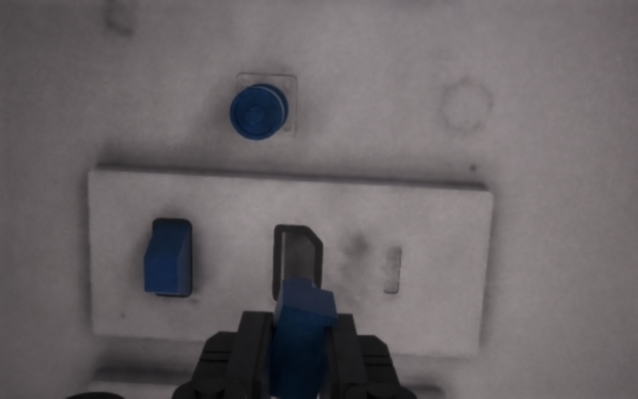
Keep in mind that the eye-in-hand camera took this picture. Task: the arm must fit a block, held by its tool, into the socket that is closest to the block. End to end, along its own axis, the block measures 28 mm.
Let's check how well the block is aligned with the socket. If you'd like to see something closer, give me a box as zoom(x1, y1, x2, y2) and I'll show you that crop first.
zoom(180, 169, 410, 399)
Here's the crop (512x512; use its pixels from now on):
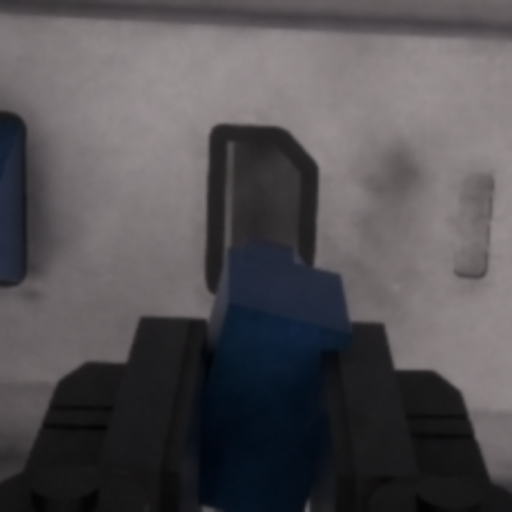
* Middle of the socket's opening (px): (261, 213)
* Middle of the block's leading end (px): (262, 315)
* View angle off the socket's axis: 17.7 deg
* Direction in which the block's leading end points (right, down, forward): [-0.02, -0.20, 0.98]
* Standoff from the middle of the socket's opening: 27.5 mm
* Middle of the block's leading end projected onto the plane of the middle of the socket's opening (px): (278, 240)
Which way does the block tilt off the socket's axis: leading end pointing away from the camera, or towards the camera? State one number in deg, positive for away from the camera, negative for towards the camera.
1.2
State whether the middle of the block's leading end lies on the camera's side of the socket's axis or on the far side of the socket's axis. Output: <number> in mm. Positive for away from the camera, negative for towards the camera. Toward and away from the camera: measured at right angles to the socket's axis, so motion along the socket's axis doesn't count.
3.1
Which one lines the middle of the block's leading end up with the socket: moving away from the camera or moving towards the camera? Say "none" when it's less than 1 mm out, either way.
Towards
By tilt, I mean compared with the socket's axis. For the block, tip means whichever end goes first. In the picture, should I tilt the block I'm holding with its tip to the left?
No
